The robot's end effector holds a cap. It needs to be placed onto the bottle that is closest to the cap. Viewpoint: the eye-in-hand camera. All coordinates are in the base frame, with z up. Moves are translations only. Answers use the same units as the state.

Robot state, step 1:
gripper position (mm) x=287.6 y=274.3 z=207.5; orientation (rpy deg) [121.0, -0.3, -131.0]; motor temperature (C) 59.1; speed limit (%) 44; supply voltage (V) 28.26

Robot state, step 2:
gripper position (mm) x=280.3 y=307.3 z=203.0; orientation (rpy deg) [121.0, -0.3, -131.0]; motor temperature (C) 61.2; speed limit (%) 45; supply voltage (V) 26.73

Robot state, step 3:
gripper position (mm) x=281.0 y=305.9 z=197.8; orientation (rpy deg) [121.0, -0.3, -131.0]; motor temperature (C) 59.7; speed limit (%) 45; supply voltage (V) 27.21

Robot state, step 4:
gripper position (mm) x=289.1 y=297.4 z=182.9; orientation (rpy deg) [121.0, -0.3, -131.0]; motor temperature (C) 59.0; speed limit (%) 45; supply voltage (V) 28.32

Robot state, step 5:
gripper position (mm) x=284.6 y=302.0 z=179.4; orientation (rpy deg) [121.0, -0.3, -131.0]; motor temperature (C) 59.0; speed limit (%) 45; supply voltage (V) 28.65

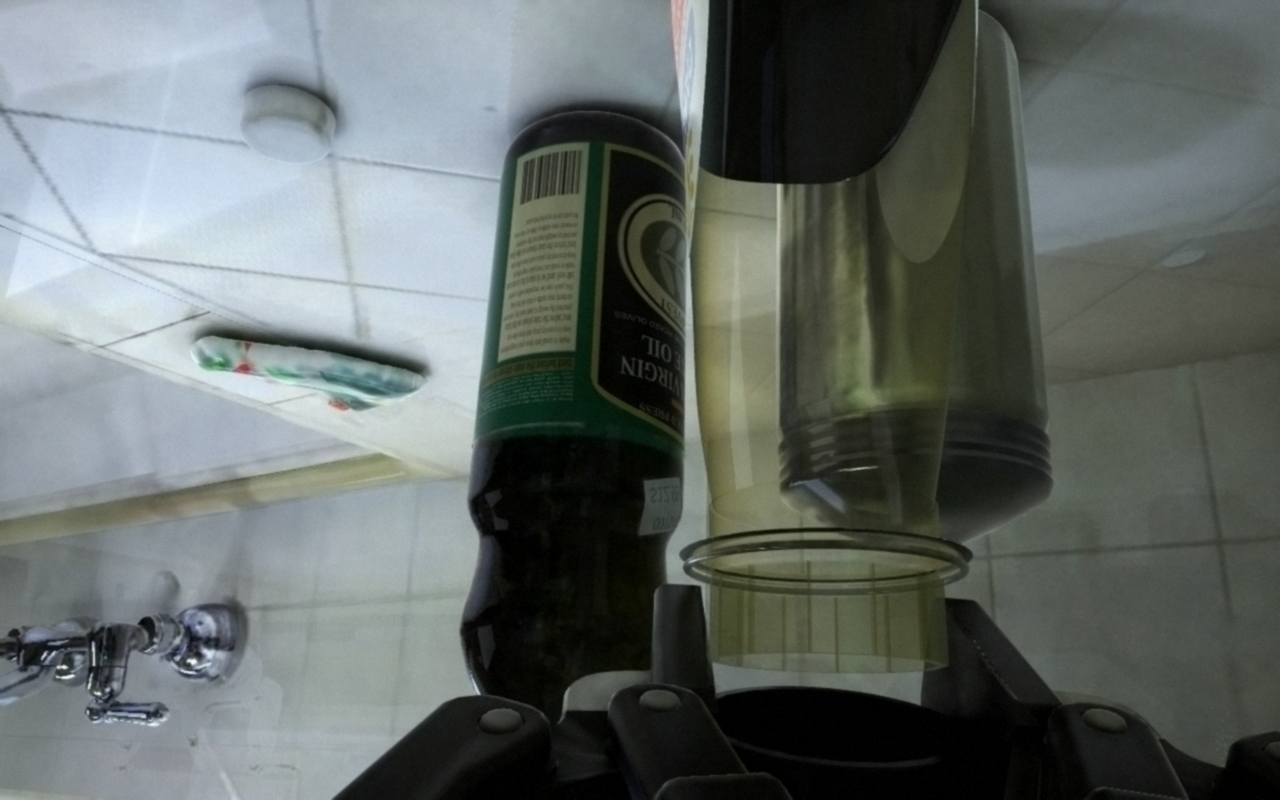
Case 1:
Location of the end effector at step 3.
x=281.0 y=305.9 z=197.8
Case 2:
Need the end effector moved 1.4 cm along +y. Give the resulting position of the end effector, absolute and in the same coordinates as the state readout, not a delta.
x=284.6 y=316.0 z=179.4
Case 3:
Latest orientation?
[121.0, -0.3, -131.0]
